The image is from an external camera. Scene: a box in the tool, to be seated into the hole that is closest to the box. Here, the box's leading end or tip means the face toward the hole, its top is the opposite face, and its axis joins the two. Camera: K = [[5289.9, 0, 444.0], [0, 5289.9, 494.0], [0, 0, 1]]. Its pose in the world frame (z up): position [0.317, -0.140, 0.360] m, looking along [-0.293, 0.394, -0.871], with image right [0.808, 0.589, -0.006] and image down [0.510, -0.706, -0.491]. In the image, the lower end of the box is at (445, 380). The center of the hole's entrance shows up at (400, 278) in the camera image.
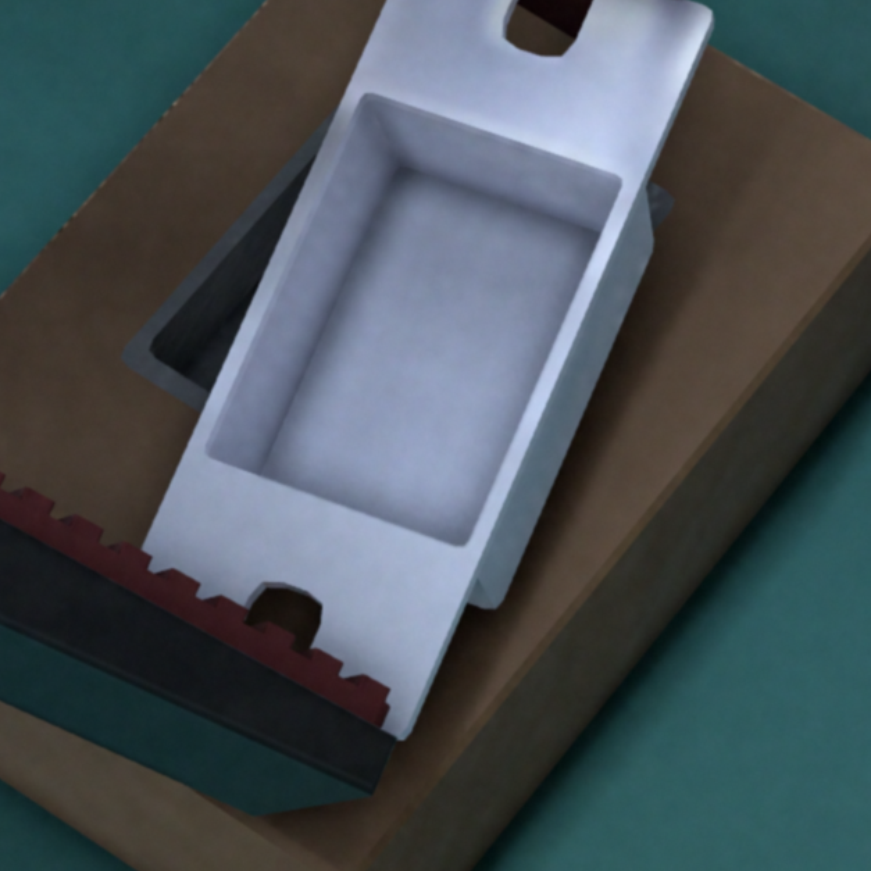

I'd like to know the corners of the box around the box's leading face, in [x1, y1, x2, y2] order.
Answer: [230, 151, 660, 617]
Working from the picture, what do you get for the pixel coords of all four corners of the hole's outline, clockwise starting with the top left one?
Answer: (402, 55), (652, 206), (397, 511), (143, 350)
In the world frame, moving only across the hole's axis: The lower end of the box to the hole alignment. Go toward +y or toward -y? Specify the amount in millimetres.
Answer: +y, 8 mm
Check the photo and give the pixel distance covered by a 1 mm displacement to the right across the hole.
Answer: 12.5
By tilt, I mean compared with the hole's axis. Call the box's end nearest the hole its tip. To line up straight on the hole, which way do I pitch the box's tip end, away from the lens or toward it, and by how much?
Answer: Toward the lens, 11°
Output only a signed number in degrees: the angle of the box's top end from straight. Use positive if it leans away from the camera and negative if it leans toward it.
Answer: -11
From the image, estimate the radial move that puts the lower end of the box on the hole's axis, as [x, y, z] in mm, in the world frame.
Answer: [-10.6, 8.3, 0.0]
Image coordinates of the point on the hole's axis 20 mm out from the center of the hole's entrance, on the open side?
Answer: (396, 141)
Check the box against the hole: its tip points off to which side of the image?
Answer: Right
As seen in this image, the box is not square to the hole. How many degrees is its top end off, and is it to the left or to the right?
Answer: 10 degrees, to the left
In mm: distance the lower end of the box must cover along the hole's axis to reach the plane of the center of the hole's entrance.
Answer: 6 mm
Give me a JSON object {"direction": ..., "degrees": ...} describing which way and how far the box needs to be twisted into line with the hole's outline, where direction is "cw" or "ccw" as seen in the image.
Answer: {"direction": "cw", "degrees": 12}
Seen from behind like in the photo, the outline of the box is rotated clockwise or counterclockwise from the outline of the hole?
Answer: counterclockwise
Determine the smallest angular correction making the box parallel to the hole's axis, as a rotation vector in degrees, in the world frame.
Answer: [-14, 1, 0]
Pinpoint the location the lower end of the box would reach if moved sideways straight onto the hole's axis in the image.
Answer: (399, 239)
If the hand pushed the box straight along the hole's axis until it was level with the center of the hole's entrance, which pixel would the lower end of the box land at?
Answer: (446, 417)
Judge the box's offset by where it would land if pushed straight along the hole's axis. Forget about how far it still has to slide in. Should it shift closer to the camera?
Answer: No
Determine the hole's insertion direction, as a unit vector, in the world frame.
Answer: [0.00, 0.00, -1.00]
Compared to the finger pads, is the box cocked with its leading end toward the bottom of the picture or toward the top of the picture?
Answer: Up
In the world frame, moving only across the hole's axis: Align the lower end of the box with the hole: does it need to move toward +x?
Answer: No
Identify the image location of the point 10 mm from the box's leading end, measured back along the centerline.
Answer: (423, 336)
